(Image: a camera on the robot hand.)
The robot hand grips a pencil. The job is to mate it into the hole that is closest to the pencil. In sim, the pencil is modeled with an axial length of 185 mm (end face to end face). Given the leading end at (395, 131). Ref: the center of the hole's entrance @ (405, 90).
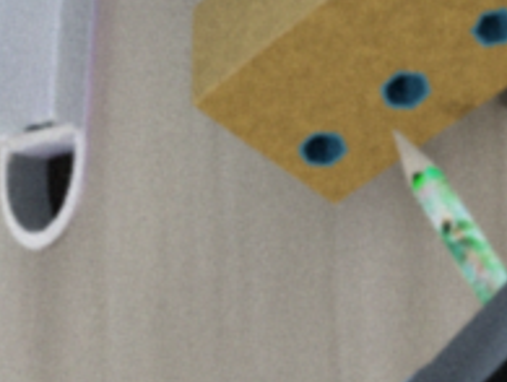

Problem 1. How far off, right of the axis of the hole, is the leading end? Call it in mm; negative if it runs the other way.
-4
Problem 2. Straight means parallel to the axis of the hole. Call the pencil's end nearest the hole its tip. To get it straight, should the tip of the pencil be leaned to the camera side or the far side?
Lean it 6° to the camera side.
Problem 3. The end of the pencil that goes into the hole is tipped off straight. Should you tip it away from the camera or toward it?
toward
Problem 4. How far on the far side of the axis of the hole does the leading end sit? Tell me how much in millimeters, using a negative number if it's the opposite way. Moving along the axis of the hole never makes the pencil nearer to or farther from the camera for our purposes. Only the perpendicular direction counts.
-2
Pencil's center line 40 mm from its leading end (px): (469, 250)
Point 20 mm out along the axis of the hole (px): (421, 151)
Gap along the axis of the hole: 14 mm
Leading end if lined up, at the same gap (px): (416, 133)
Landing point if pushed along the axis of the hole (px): (385, 87)
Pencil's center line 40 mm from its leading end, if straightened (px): (432, 278)
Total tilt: 13°
